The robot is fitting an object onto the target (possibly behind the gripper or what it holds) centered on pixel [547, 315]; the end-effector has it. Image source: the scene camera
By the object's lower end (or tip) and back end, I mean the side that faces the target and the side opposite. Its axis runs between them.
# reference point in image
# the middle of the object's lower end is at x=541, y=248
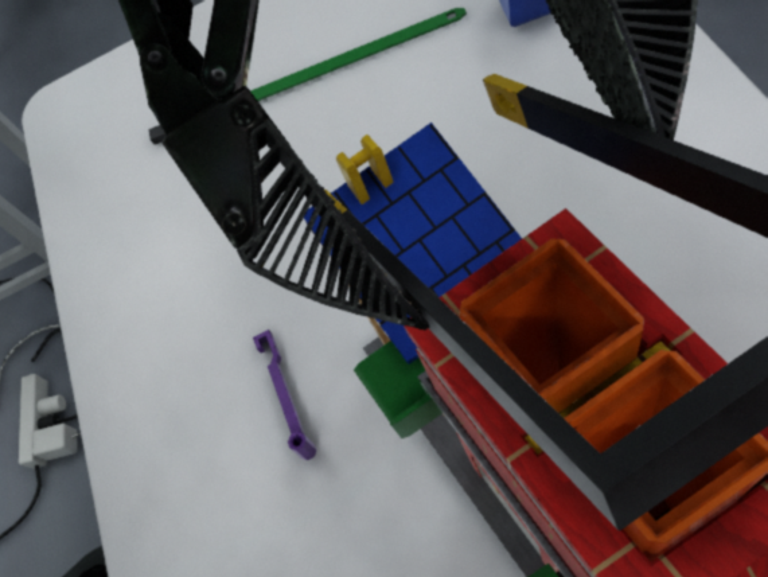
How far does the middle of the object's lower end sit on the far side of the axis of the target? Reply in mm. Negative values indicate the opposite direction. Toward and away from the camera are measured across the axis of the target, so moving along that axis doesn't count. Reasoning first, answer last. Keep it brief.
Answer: Lower end at x=541, y=248, target at x=547, y=315
Gap along the axis ≈ 32.9 mm
Pushed straight on, it lands at x=543, y=299
Its miss has a component of 15.4 px further from the camera
Scale that way ≈ 2.9 px/mm
Offset = 15.4 / 2.9 = 5.3 mm
Final answer: +5.3
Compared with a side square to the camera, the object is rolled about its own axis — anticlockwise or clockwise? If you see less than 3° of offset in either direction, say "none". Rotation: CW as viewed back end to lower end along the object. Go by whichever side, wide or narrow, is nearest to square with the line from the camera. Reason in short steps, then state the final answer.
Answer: Across its lower end, its midline runs from x=427, y=327 to x=653, y=170
Square to the camera, that would run from x=412, y=296 to x=685, y=195
So it's rolled about 23° anticlockwise
Final answer: Anticlockwise
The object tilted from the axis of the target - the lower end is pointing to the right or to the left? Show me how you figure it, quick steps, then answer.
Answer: Lower end at x=541, y=248
10 mm back along its center line: x=531, y=221
If it were straight, that would be at x=540, y=230
The difference has a component of 9.0 px to the left
At about 3.95 px/mm, that's 9.0 / 3.95 = 2.3 mm
Its back end leans asin(2.3 / 10) = 13° that way, so its lower end points to the right
Final answer: Right
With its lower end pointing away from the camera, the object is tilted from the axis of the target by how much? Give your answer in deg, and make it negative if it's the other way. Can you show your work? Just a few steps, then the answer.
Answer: Lower end at x=541, y=248
10 mm back along its center line: x=531, y=221
If it were straight, that would be at x=540, y=230
The difference has a component of 11.2 px further from the camera
At about 3.28 px/mm, that's 11.2 / 3.28 = 3.4 mm
Its back end leans asin(3.4 / 10) = 20° that way, so its lower end points nearer to the camera
Final answer: -20
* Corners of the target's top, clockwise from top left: x=451, y=306, x=558, y=230, x=653, y=324, x=535, y=407
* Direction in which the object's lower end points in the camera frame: [0.44, 0.67, 0.60]
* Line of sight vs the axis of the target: 24°
